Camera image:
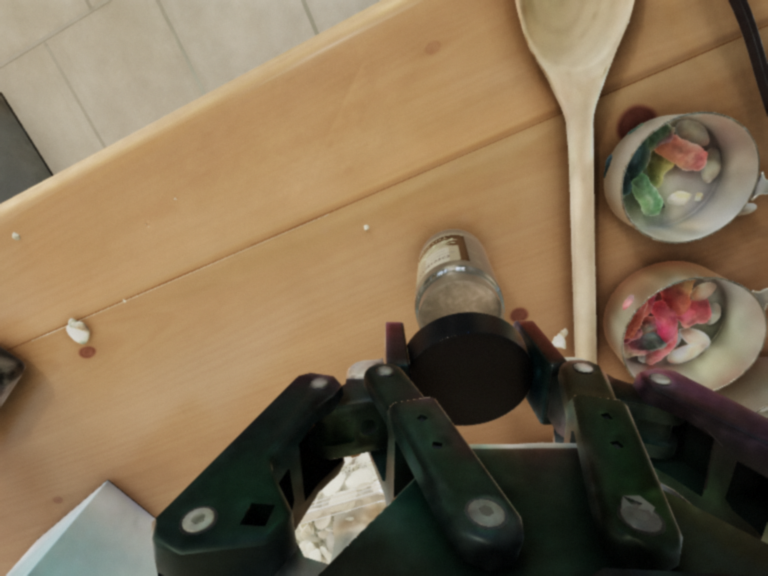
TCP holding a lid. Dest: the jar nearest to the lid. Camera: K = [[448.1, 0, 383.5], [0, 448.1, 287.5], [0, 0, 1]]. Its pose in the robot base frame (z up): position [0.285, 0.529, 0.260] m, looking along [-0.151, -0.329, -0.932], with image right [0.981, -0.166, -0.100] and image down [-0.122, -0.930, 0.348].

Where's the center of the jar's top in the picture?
[460, 320]

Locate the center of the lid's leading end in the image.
[463, 361]

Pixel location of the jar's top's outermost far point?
[466, 358]

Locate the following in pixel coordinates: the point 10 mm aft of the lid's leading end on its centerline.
[468, 381]

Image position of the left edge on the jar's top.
[418, 326]

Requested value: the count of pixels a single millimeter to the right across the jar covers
2.4

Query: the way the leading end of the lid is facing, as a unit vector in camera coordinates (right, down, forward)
[0.00, -0.55, 0.84]

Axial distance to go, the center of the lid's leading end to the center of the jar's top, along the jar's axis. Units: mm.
31.5 mm

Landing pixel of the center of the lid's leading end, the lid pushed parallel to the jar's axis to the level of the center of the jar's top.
[458, 323]

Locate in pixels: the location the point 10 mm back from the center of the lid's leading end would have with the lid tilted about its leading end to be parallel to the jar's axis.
[465, 376]

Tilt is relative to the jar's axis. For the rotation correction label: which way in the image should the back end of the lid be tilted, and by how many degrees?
Left, 4°

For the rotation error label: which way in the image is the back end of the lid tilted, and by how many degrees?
Right, 4°

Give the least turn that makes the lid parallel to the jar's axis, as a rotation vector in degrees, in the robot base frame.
[-14, -4, 0]

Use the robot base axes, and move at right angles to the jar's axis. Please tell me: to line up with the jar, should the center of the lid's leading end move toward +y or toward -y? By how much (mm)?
1.1 mm +y

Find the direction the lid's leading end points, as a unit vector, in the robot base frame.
[-0.06, 0.23, -0.97]

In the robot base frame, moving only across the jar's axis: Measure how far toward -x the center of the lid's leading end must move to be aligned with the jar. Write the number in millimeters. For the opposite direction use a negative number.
-1.0

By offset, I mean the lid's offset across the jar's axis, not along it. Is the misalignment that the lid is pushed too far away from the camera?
Yes

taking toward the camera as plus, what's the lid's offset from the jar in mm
-1.1 mm

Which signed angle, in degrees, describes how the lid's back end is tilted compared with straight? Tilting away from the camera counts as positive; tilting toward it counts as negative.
+14°
